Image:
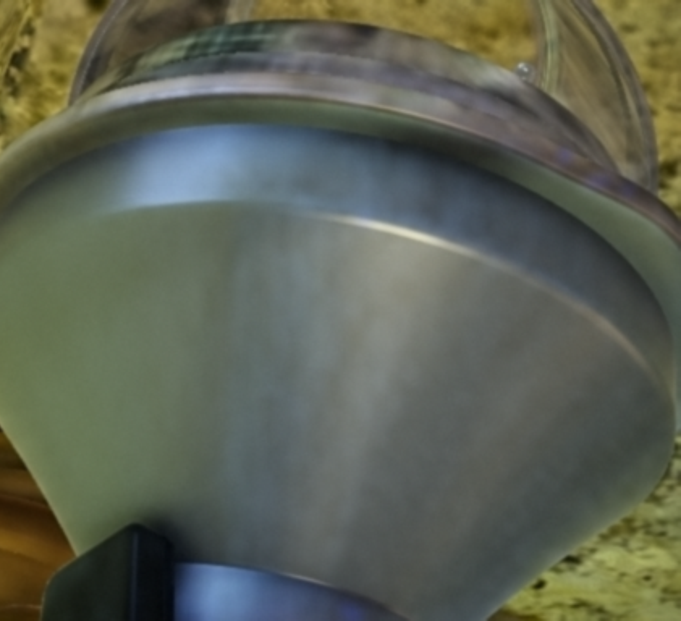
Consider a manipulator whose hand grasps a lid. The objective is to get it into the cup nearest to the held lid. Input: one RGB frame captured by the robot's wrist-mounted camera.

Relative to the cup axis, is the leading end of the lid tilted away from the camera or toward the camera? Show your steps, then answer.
If it were straight, the lid would be seen about 34° from end-on
It's seen about 51° from end-on
Its tail end leans 51 - 34 = 17° away from the camera, so its leading end points toward the camera
So: toward
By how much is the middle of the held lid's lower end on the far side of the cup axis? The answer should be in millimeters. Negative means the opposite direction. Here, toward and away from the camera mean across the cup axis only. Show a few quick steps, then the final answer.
Leading end at (327, 264), cup at (340, 213)
Gap along the axis ≈ 22.5 mm
Pushed straight in, it lands at (341, 212)
Its miss has a component of 1.1 px toward the camera
Scale that way ≈ 3.77 px/mm
Offset = 1.1 / 3.77 = 0.3 mm
So: -0.3
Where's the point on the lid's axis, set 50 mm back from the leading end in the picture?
(288, 482)
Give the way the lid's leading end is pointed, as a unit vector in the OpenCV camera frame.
[0.18, -0.80, 0.57]
